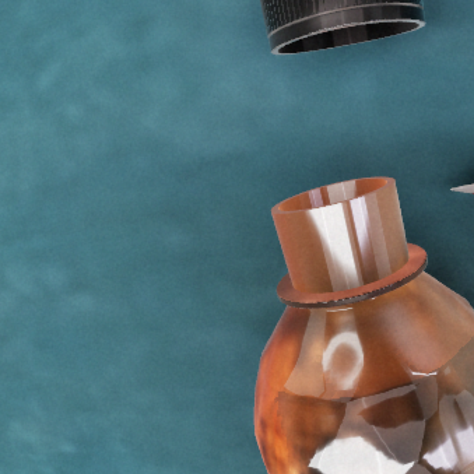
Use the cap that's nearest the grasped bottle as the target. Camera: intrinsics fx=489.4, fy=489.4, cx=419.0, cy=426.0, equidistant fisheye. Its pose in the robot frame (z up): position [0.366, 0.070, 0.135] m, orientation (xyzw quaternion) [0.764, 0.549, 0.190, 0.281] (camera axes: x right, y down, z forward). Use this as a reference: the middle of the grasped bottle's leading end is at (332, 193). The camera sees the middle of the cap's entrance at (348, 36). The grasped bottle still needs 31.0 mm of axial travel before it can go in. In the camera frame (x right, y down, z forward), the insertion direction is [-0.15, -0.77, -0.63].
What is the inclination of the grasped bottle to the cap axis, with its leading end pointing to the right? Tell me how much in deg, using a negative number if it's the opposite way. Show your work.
Leading end at (332, 193)
50 mm back along its center line: (382, 395)
If it were straight, that would be at (379, 396)
The difference has a component of 3.2 px to the right
At about 4.11 px/mm, that's 3.2 / 4.11 = 0.8 mm
Its tail end leans asin(0.8 / 50) = 1° that way, so its leading end points to the left
Final answer: -1

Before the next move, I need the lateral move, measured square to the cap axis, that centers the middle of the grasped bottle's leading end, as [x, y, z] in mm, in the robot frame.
[1.5, 8.0, -5.8]

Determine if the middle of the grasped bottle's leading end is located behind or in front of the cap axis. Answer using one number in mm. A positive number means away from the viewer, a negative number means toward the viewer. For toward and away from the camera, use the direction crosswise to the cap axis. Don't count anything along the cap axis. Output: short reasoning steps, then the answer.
Leading end at (332, 193), cap at (348, 36)
Gap along the axis ≈ 31.0 mm
Pushed straight in, it lands at (300, 43)
Its miss has a component of 2.8 px toward the viewer
Scale that way ≈ 0.65 px/mm
Offset = 2.8 / 0.65 = 4.3 mm
Final answer: -4.3

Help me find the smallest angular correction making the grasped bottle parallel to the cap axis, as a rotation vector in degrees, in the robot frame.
[0, 0, -1]

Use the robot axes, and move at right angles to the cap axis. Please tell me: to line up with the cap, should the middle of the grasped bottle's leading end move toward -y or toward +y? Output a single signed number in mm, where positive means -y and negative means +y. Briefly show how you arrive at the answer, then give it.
Move to the right ≈ 9.0 mm, along [0.18, 0.97, -0.17]
Move away from the viewer ≈ 4.3 mm, along [-0.03, -0.17, -0.98]
y: 9.0 × 0.97 + 4.3 × -0.17 = 8.0 mm
Final answer: -8.0

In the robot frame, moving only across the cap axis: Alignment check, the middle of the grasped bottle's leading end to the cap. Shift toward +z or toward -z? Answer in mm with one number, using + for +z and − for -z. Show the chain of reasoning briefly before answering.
Move to the right ≈ 9.0 mm, along [0.18, 0.97, -0.17]
Move away from the viewer ≈ 4.3 mm, along [-0.03, -0.17, -0.98]
z: 9.0 × -0.17 + 4.3 × -0.98 = -5.7 mm
Final answer: -5.7

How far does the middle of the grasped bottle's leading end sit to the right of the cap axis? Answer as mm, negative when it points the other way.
-9.0

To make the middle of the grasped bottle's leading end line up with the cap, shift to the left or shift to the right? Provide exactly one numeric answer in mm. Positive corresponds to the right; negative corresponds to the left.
9.0

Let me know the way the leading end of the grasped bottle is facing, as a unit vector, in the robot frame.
[-0.99, 0.17, 0.00]

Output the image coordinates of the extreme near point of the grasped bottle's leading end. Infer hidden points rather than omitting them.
(331, 205)

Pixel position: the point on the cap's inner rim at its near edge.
(350, 26)

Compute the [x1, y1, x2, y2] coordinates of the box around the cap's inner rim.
[277, 21, 418, 53]

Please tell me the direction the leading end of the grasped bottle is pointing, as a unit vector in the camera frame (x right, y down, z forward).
[-0.16, -0.76, -0.62]
